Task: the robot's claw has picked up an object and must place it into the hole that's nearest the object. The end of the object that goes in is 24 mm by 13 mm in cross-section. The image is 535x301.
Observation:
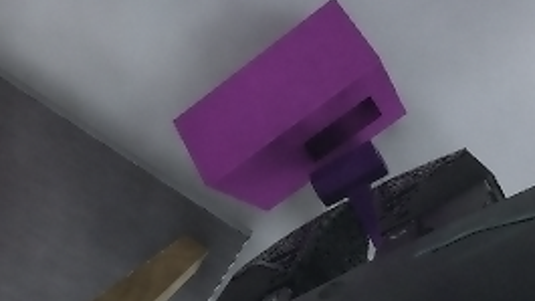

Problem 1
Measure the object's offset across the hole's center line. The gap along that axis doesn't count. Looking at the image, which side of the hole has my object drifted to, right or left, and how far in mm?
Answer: Left, 4.8 mm
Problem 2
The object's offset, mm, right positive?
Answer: -4.8 mm
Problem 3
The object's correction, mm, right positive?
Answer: 4.8 mm
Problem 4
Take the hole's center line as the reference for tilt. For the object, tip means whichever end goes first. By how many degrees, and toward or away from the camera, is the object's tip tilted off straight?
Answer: 18 degrees, toward the camera.
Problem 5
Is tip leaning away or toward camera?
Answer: toward
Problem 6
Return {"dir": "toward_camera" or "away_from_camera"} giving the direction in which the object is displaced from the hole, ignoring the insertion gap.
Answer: {"dir": "away_from_camera"}
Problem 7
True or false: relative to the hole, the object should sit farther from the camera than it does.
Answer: False
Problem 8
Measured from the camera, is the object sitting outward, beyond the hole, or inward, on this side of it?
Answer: Outward
